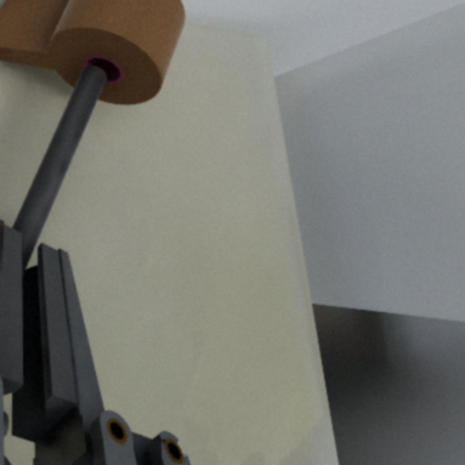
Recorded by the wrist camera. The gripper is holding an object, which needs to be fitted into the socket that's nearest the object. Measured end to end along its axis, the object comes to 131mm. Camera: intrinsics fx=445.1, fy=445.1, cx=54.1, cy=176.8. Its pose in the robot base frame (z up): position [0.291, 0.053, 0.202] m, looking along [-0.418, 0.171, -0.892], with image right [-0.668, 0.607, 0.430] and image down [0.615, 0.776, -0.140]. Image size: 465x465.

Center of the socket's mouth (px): [103, 70]
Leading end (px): [95, 71]
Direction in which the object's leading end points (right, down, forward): [0.38, -0.88, 0.28]
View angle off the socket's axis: 57 degrees
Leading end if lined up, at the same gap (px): [101, 73]
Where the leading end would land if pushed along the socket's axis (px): [97, 67]
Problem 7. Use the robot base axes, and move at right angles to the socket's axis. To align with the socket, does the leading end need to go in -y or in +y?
+y
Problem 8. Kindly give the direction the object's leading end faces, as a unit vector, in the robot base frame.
[-0.91, -0.40, 0.04]
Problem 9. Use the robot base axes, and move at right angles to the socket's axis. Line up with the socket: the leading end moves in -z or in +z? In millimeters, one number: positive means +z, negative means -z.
+1.2
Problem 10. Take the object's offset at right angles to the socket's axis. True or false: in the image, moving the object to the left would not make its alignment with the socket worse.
False
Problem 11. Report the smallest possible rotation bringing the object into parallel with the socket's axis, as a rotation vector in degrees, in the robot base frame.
[1, -2, -1]
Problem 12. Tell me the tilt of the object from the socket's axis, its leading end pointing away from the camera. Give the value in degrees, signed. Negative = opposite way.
-2
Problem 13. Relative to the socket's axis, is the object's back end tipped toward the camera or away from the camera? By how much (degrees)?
2 degrees away
